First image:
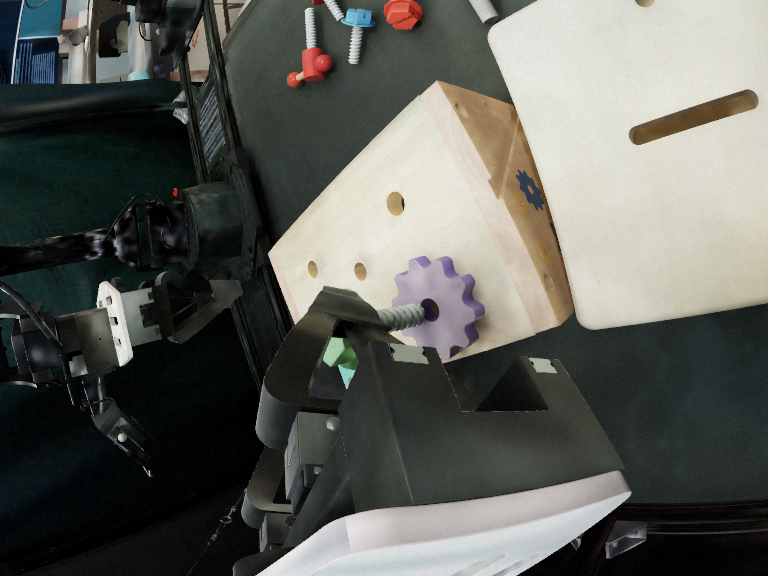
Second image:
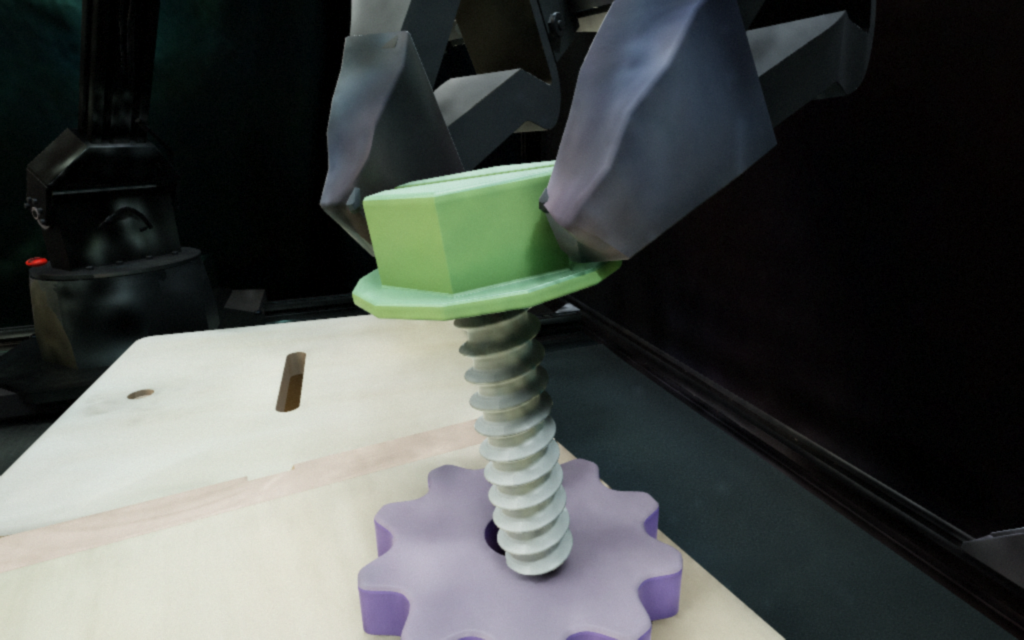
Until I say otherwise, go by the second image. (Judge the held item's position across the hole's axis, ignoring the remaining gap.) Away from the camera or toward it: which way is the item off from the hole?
toward
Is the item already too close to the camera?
Yes
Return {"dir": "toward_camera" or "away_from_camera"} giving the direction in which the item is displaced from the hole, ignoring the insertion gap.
{"dir": "toward_camera"}
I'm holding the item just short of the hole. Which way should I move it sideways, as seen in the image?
Left.
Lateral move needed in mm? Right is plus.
-3.1 mm
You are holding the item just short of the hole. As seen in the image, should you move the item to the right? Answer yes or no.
No
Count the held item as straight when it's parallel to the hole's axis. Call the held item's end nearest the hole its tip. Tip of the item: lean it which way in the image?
Left
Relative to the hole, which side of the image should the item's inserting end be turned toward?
Left
